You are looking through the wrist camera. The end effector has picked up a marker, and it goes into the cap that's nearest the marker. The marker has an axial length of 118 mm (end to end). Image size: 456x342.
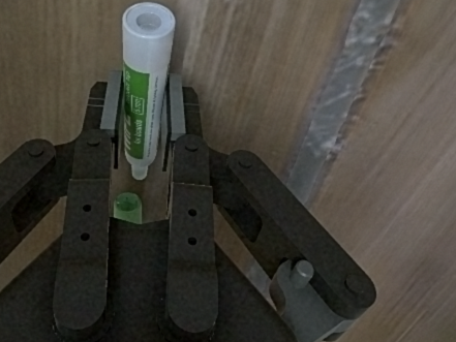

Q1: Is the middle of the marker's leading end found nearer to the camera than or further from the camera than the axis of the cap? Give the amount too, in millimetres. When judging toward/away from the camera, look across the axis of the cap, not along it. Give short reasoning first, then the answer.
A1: Leading end at (137, 179), cap at (127, 202)
Gap along the axis ≈ 13.8 mm
Pushed straight in, it lands at (137, 196)
Its miss has a component of 5.7 px further from the camera
Scale that way ≈ 1.29 px/mm
Offset = 5.7 / 1.29 = 4.4 mm
Answer: 4.4 mm further
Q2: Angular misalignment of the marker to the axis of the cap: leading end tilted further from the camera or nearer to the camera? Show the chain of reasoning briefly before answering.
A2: If it were straight, the marker would be seen about 45° from end-on
It's seen about 28° from end-on
Its rear end leans 45 - 28 = 17° nearer to the camera, so its leading end points further from the camera
Answer: further
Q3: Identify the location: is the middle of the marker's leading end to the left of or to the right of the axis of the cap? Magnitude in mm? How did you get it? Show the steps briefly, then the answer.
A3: Leading end at (137, 179), cap at (127, 202)
Gap along the axis ≈ 13.8 mm
Pushed straight in, it lands at (137, 196)
Its miss has a component of 9.2 px to the right
Scale that way ≈ 1.73 px/mm
Offset = 9.2 / 1.73 = 5.3 mm
Answer: 5.3 mm right
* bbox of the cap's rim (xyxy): [116, 193, 139, 211]
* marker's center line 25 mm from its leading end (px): (138, 156)
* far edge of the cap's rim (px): (127, 193)
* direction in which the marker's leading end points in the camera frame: [-0.08, 0.59, 0.80]
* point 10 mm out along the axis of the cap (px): (127, 190)
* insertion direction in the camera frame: [-0.05, 0.81, 0.58]
